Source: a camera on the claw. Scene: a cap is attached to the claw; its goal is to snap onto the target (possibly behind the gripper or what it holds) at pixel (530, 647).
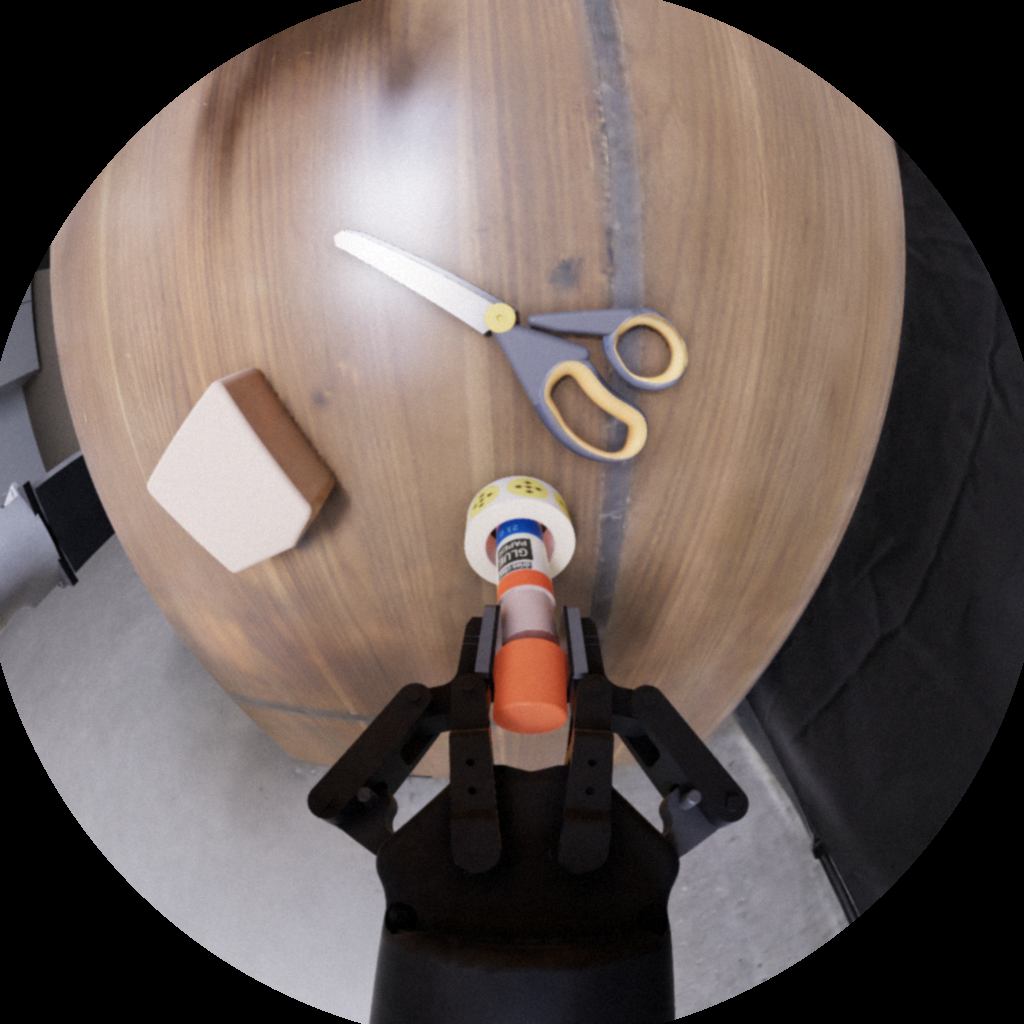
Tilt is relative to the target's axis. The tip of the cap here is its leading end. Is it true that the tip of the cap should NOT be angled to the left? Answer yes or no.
no
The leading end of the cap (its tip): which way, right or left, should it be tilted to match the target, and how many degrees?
Left, 5°
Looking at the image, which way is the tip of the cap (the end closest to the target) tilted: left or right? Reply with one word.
right
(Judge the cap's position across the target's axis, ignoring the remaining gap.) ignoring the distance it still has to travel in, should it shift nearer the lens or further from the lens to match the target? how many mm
further from the lens, 1.7 mm
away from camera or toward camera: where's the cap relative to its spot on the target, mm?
toward camera, 1.7 mm
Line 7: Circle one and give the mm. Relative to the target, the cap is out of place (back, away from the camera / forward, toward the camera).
Forward, toward the camera, 1.7 mm
